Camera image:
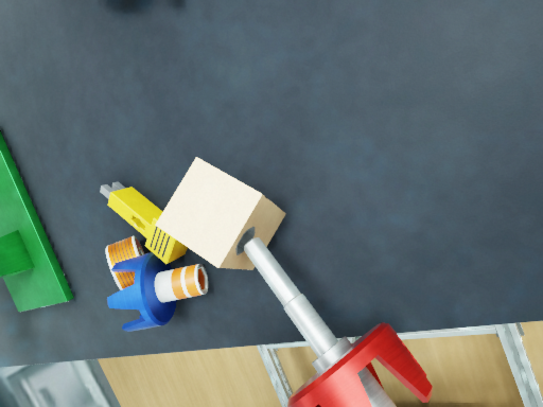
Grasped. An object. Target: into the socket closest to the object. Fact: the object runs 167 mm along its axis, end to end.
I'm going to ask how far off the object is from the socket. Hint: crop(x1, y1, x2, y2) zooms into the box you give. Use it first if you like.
crop(200, 220, 310, 330)
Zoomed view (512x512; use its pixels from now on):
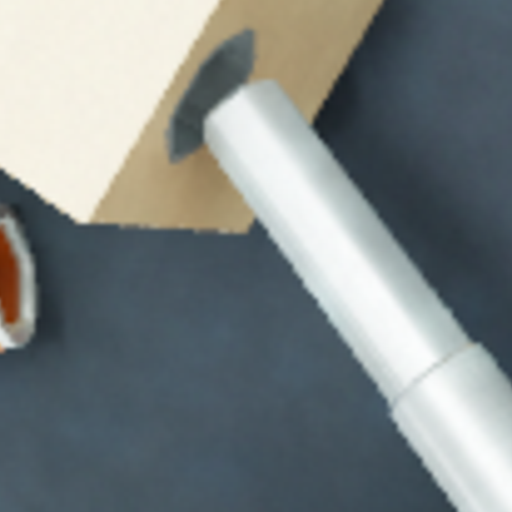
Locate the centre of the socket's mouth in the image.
[212, 95]
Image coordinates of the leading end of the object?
[236, 104]
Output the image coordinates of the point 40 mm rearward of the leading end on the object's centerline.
[447, 395]
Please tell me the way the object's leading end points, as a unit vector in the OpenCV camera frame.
[-0.58, -0.71, 0.40]
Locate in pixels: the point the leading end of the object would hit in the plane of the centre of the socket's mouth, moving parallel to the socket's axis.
[205, 85]
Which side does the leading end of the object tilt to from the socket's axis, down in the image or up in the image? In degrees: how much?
Up, 20°
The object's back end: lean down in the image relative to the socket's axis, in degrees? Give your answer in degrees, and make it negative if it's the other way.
20
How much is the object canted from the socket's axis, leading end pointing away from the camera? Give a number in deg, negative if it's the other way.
3
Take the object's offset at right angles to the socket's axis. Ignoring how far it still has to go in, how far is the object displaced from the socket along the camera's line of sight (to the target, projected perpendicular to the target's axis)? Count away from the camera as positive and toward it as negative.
-3.6 mm
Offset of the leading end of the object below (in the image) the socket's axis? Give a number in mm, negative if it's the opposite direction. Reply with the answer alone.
-0.6
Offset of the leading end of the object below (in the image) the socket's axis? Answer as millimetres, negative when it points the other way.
-0.6
